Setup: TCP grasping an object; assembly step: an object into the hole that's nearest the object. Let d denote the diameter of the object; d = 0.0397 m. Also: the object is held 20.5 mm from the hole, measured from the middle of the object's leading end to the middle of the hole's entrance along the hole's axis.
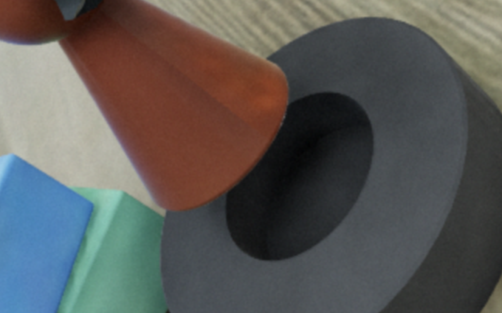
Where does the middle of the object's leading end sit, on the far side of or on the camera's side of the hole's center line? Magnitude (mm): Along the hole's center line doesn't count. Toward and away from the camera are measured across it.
3 mm to the far side

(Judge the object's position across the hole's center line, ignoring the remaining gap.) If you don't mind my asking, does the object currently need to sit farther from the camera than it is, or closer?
closer

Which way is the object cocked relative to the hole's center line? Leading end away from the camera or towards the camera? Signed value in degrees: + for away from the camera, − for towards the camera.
-4.8

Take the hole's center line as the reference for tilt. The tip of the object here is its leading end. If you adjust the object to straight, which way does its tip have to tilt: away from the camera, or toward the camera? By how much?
Away from the camera, 4.8 degrees

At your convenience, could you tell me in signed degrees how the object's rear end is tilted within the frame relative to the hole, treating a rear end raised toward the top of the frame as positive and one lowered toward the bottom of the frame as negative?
+4.8°

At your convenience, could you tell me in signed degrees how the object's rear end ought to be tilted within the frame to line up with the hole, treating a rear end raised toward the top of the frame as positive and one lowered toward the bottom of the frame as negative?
-4.8°

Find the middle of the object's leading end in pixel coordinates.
(219, 136)

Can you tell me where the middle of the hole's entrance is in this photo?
(295, 171)

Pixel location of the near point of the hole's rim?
(349, 211)

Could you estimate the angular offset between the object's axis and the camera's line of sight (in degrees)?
60.5

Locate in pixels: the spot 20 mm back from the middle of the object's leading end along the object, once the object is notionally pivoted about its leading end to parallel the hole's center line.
(156, 88)

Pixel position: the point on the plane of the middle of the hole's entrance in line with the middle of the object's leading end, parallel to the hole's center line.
(278, 180)
